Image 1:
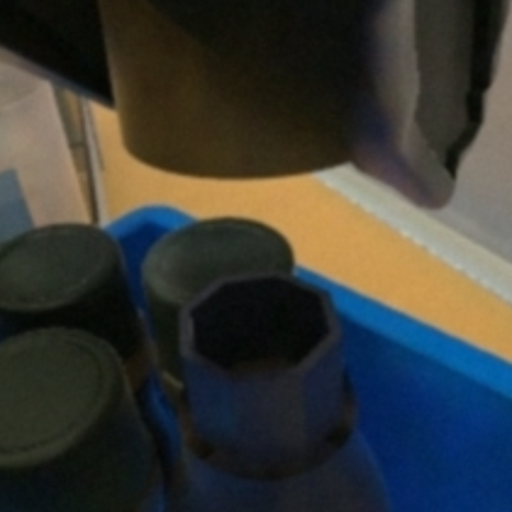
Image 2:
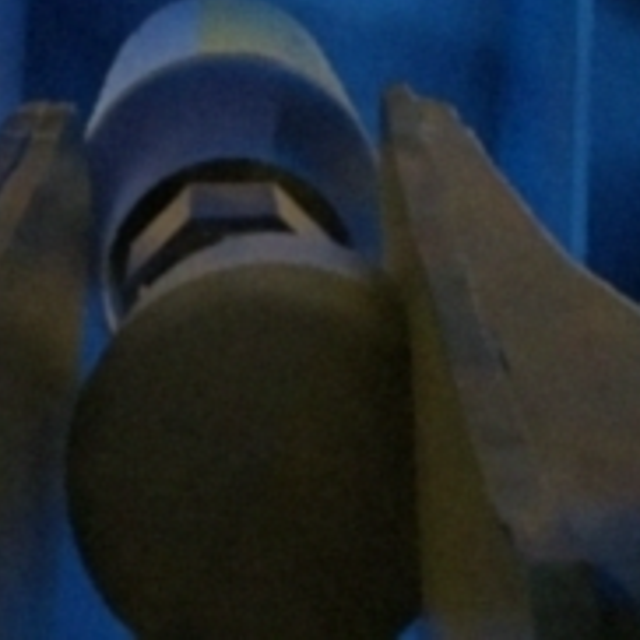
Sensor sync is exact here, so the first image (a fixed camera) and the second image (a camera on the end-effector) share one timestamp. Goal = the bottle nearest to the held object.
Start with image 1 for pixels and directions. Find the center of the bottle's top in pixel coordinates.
[257, 321]
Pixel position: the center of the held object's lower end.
[259, 126]
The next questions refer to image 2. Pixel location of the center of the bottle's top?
[234, 326]
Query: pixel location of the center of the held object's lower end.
[275, 415]
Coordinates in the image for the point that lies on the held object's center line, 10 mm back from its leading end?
[272, 444]
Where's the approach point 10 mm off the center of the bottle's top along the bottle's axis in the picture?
[236, 358]
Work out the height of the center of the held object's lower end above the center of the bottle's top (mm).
27.0
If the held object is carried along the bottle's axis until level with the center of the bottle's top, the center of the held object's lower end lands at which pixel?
[263, 320]
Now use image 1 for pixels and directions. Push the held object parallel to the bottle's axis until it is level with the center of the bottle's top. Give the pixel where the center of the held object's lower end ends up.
[276, 327]
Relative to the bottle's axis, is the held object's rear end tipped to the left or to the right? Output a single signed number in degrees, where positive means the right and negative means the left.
1.5
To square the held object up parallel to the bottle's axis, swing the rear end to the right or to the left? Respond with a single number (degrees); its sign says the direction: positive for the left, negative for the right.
1.5
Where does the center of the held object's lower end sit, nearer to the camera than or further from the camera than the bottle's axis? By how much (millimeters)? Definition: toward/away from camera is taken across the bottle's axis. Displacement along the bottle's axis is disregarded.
1.4 mm nearer
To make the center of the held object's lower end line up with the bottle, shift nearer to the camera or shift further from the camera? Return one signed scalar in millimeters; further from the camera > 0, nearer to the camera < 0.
1.4
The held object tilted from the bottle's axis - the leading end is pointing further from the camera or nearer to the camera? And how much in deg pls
6.9° nearer
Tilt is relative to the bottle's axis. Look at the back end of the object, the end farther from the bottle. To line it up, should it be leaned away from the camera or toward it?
Toward it
